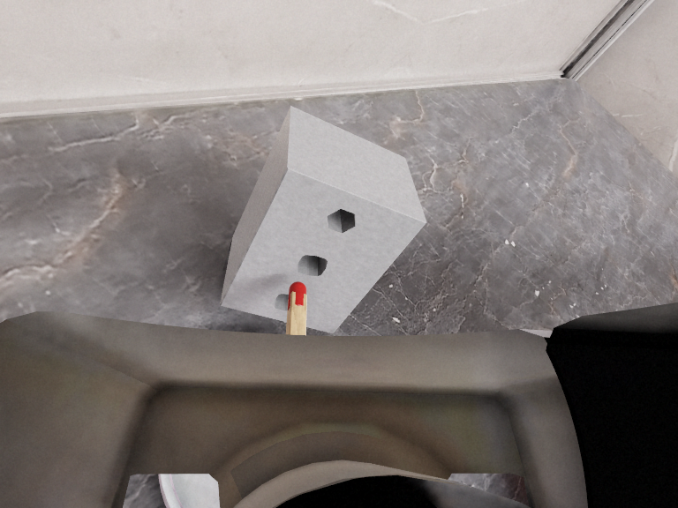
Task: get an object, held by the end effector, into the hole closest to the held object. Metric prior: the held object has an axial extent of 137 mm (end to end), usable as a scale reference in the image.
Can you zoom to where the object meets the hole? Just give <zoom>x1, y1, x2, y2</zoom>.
<zoom>230, 250, 360, 380</zoom>
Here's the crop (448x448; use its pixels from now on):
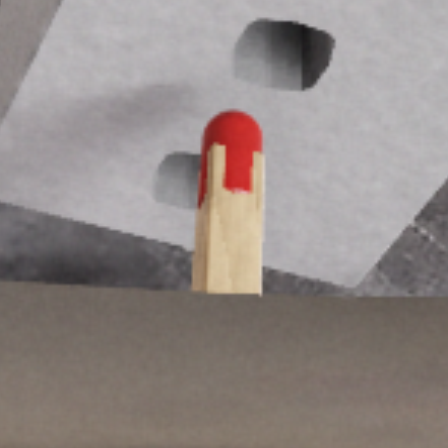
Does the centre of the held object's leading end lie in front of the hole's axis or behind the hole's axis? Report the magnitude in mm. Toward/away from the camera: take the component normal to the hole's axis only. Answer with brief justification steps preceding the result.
Leading end at (233, 117), hole at (281, 56)
Gap along the axis ≈ 10.6 mm
Pushed straight in, it lands at (234, 53)
Its miss has a component of 2.4 px toward the viewer
Scale that way ≈ 5.51 px/mm
Offset = 2.4 / 5.51 = 0.4 mm
=> in front, 0.4 mm
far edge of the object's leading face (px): (234, 132)
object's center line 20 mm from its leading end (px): (227, 254)
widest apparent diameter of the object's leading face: 49 px
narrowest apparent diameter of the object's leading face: 31 px
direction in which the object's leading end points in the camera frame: [-0.04, -0.71, 0.71]
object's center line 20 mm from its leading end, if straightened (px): (231, 253)
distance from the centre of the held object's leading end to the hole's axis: 5.9 mm
